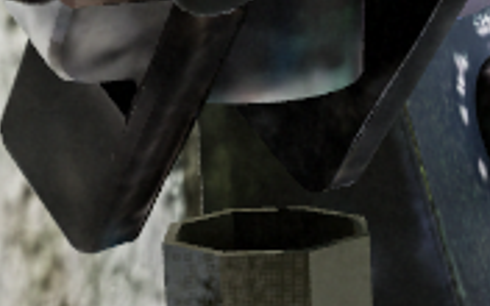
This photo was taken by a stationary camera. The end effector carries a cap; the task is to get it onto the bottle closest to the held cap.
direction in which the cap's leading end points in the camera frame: [0.00, 0.96, 0.28]
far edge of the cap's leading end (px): [228, 35]
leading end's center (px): [227, 66]
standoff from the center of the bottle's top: 19.9 mm
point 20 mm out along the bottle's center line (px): [257, 62]
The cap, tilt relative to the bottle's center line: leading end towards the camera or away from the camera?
away
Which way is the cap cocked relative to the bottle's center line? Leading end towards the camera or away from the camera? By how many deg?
away, 9 degrees
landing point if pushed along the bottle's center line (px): [236, 234]
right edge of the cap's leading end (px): [362, 67]
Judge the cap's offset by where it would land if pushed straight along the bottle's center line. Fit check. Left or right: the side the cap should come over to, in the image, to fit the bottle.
Right
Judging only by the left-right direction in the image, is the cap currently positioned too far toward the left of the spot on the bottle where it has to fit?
Yes
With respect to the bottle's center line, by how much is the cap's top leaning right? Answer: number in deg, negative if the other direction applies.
3
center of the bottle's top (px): [265, 229]
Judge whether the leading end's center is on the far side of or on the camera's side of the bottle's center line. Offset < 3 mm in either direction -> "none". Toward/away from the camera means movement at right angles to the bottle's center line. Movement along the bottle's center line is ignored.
none
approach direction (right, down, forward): [0.06, 0.99, 0.13]
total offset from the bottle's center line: 4.0 mm
